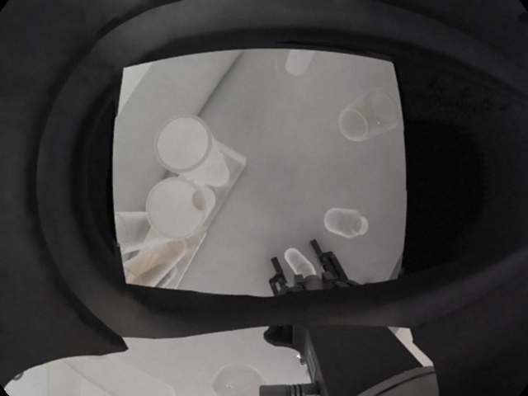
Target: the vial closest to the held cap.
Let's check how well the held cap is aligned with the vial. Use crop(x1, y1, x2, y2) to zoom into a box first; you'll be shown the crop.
crop(260, 230, 360, 330)
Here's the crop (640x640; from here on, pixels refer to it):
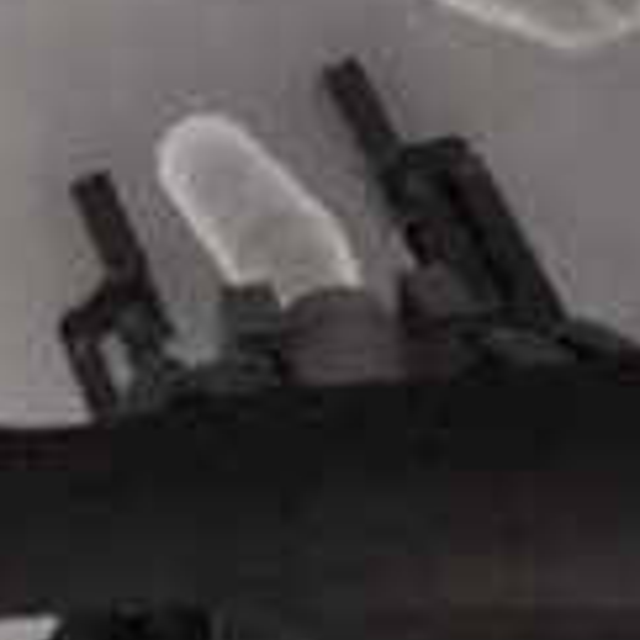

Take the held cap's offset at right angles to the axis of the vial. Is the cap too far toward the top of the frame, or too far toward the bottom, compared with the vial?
Too far toward the bottom

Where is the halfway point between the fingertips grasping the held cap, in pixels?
(332,332)

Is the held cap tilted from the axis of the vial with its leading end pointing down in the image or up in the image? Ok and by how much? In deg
up, 3°

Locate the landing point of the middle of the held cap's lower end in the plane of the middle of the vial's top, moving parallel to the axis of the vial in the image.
(301,308)

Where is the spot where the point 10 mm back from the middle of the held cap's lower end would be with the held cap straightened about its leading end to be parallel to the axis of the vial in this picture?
(350,369)

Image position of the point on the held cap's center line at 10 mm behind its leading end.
(344,373)

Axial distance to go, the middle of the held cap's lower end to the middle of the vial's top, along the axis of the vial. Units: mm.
15.7 mm

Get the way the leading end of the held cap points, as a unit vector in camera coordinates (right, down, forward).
[0.00, -0.06, 1.00]

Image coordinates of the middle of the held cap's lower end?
(330,344)

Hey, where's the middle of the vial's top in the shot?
(313,287)
